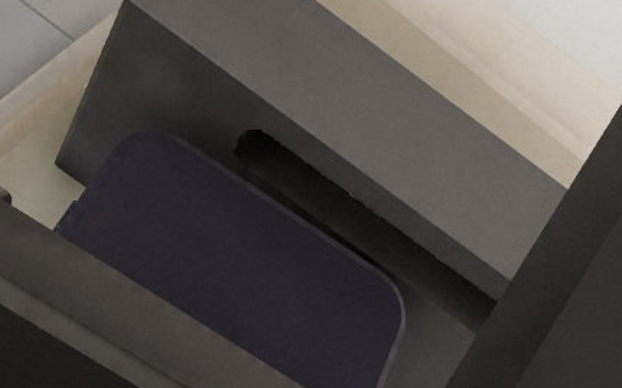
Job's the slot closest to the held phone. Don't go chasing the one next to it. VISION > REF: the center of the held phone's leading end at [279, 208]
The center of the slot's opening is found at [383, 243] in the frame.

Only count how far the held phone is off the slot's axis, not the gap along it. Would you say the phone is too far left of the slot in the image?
Yes

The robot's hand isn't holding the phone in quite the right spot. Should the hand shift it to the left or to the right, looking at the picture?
It should shift it to the right.

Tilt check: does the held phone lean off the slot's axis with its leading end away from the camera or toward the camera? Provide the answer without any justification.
Toward

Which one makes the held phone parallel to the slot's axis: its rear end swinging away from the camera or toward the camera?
Toward

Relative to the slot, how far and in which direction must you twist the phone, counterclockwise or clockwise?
Twist it 3.5° counterclockwise.

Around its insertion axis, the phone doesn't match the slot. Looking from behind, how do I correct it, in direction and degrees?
Counter-clockwise by 3.5°
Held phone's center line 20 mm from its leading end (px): [235, 291]
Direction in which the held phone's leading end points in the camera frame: [0.40, -0.74, 0.53]
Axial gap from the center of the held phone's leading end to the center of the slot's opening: 3 mm
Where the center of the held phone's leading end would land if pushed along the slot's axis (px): [287, 196]
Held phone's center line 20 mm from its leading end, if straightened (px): [234, 282]
